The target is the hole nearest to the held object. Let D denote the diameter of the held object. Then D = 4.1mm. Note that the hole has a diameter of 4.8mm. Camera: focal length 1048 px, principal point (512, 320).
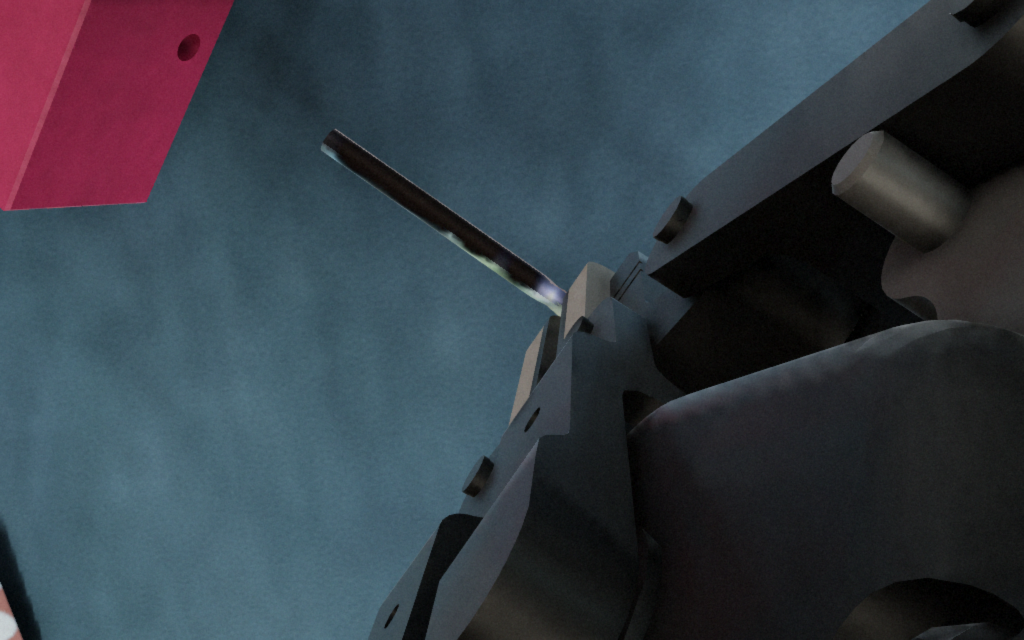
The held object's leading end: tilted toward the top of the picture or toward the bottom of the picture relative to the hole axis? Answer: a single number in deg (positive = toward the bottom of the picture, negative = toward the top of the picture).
0
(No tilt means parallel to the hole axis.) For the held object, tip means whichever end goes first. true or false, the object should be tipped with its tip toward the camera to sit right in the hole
false
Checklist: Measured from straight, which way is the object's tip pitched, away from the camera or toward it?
The tip is pitched 11° toward the camera.
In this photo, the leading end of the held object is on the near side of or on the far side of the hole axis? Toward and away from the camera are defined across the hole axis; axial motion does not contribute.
Far side
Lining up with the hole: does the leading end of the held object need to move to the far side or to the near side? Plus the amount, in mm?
Near side, 3.3 mm
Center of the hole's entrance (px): (188, 47)
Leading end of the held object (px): (328, 139)
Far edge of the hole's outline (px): (196, 52)
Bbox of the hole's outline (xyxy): [177, 33, 200, 61]
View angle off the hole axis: 54°
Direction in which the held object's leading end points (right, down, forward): [-0.82, -0.57, 0.04]
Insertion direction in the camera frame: [-0.79, -0.57, 0.24]
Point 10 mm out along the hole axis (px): (234, 79)
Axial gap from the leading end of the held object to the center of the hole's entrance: 27.6 mm
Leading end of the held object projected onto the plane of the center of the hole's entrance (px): (202, 51)
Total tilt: 11°
